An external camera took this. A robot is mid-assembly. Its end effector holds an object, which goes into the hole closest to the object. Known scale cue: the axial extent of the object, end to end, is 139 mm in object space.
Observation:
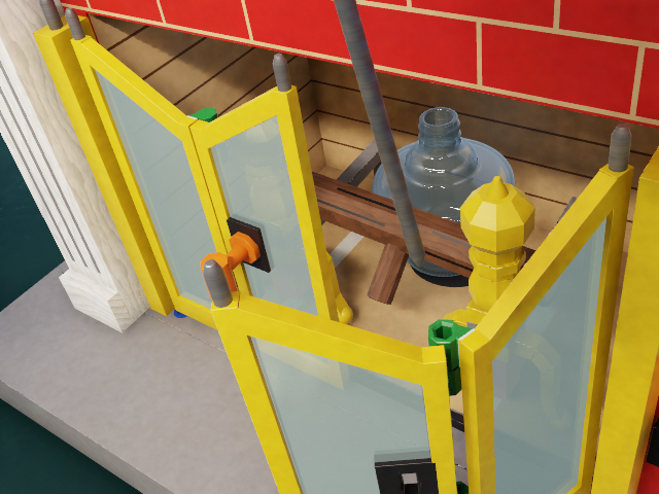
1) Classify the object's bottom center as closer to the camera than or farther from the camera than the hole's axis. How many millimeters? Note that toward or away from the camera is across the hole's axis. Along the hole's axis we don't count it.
closer, 0.5 mm
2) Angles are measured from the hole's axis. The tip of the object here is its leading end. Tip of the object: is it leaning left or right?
Right.
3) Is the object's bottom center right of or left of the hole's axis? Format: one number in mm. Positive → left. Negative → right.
4.8
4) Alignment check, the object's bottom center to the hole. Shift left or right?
right
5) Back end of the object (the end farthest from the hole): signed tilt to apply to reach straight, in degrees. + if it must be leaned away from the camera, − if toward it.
2.9°
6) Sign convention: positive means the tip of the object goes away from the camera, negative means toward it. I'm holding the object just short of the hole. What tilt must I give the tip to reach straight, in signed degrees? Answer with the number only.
-2.9
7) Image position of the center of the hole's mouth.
(443, 330)
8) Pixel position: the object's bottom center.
(420, 265)
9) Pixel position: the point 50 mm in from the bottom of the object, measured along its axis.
(373, 101)
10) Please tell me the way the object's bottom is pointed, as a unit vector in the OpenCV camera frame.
[0.27, 0.69, 0.67]
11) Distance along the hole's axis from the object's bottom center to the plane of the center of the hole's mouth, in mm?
25.5 mm
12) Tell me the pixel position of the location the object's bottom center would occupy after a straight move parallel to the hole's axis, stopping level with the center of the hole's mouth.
(426, 333)
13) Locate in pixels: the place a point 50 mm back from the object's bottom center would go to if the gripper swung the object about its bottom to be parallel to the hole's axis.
(404, 90)
